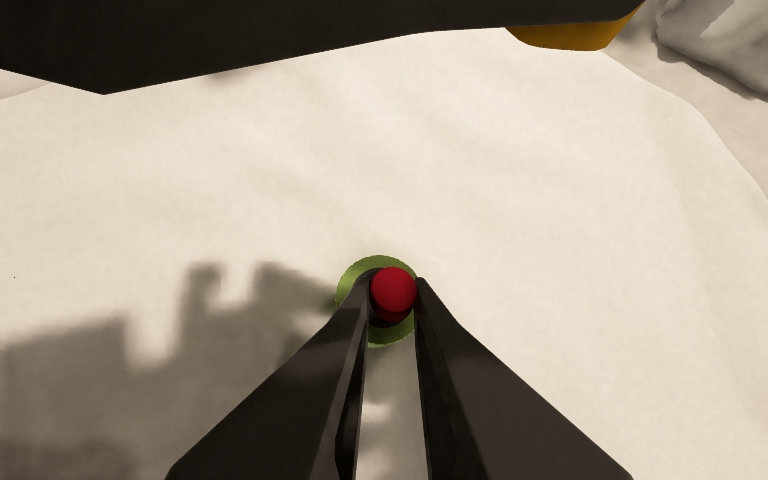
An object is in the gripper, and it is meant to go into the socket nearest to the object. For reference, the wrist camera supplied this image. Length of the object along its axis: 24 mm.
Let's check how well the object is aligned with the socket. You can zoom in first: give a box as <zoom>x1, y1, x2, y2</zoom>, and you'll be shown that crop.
<zoom>340, 250, 460, 370</zoom>
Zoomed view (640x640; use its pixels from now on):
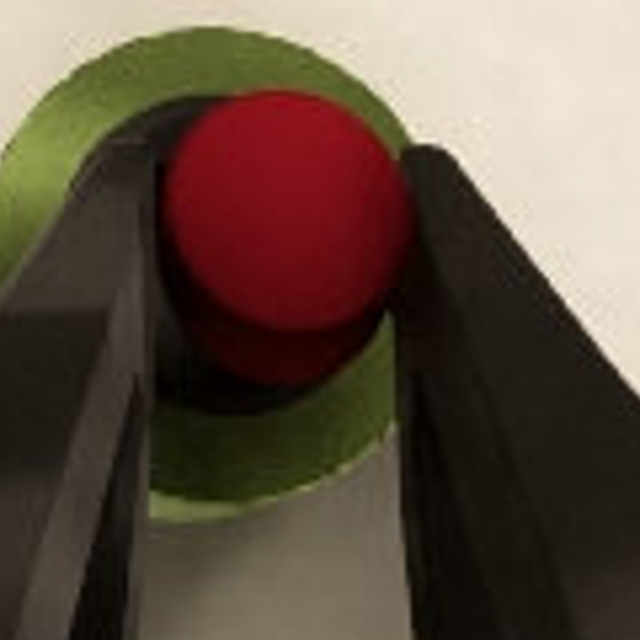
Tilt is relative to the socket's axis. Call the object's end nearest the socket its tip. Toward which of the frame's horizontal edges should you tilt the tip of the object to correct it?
Toward the bottom edge
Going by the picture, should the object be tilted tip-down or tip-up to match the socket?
tip-down
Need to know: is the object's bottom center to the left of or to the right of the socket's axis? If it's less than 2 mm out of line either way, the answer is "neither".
Right
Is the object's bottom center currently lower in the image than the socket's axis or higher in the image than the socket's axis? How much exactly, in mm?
1.1 mm lower
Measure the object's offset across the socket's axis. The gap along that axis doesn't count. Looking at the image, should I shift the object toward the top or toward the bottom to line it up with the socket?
Shift it toward the top of the image.
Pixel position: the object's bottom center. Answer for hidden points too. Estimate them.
[274, 259]
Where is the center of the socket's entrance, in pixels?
[219, 252]
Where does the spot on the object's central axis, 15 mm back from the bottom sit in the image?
[299, 233]
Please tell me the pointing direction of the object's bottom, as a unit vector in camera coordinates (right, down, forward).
[-0.08, 0.30, 0.95]
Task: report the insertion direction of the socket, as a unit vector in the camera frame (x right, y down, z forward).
[-0.12, 0.37, 0.92]
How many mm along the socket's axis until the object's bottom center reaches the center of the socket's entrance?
Unclear when looking along the axis: roughly 0 to 9 mm. A side view would help.
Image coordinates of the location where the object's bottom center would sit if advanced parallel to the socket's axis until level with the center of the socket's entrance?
[267, 268]
